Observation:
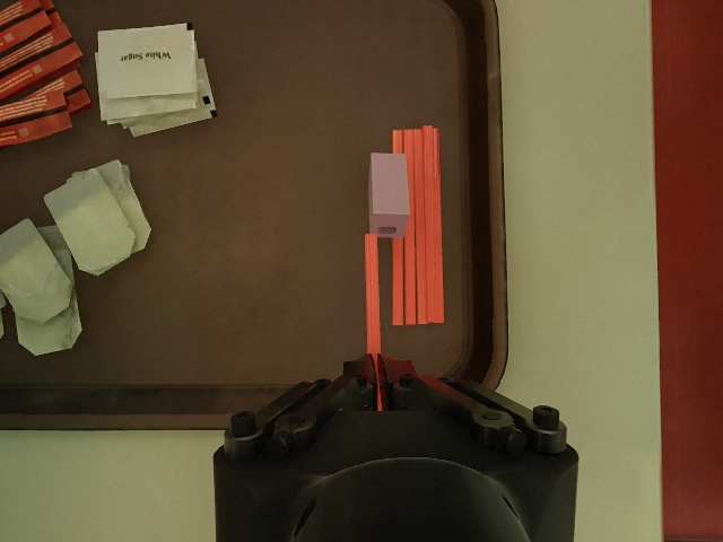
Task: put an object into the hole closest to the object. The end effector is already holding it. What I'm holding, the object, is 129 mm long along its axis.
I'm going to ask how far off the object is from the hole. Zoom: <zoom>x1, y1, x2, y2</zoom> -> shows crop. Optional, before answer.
<zoom>290, 160, 410, 280</zoom>
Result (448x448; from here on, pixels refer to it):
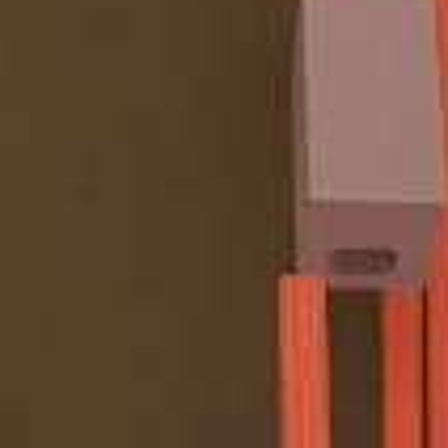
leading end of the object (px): (301, 278)
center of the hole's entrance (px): (362, 261)
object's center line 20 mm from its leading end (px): (305, 413)
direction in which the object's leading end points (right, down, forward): [-0.02, -0.96, 0.26]
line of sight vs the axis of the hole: 56°
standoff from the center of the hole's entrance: 9.8 mm
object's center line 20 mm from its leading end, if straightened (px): (304, 400)
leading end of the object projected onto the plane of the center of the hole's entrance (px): (300, 222)

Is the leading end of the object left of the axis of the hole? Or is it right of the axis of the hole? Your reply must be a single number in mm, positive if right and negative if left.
-9.1

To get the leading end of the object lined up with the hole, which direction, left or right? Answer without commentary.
right

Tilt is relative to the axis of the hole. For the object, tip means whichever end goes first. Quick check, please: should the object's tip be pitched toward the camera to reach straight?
No

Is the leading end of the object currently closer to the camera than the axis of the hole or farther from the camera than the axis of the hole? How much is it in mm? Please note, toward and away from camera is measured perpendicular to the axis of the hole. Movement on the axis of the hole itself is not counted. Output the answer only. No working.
closer, 10.6 mm

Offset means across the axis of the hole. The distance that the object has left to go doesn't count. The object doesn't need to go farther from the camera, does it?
Yes, it does.

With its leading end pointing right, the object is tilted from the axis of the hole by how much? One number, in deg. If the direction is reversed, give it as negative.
0
